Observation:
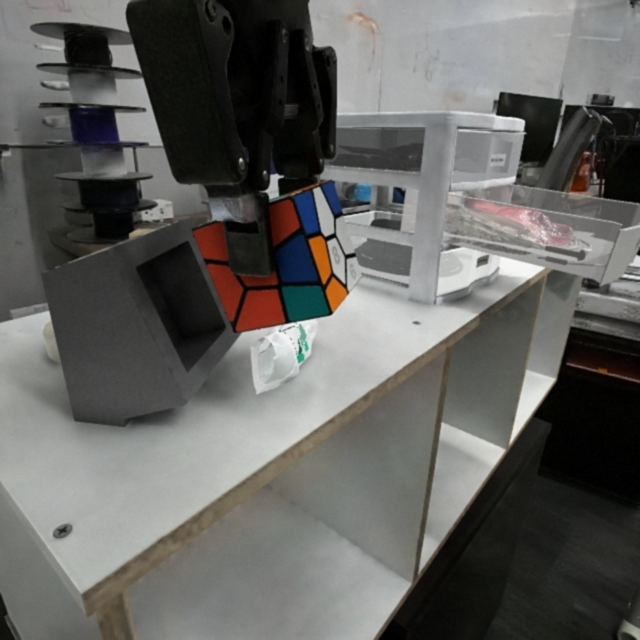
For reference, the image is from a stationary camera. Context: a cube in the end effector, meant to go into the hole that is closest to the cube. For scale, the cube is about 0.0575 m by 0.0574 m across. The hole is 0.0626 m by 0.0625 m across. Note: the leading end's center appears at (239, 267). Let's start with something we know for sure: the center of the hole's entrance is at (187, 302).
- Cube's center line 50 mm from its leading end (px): (319, 245)
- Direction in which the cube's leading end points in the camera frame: [-0.89, 0.17, 0.42]
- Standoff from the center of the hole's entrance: 39.4 mm
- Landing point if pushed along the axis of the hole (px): (179, 285)

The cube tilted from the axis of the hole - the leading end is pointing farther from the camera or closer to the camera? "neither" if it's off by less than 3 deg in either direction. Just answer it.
Farther

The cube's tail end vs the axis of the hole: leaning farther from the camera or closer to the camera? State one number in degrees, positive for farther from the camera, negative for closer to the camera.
-10.3

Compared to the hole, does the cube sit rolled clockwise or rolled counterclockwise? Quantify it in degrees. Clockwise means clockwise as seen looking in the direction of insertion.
Clockwise, 1.3 deg

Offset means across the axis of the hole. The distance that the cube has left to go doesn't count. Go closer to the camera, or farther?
Farther.

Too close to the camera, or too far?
Too close.

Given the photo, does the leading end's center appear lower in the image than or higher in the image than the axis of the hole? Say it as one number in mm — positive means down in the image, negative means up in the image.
-10.3

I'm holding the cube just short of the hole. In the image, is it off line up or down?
up

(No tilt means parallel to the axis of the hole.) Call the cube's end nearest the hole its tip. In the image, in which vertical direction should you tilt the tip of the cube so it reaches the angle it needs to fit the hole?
Down

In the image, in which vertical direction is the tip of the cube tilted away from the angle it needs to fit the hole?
Up
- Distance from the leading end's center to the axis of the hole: 10.6 mm
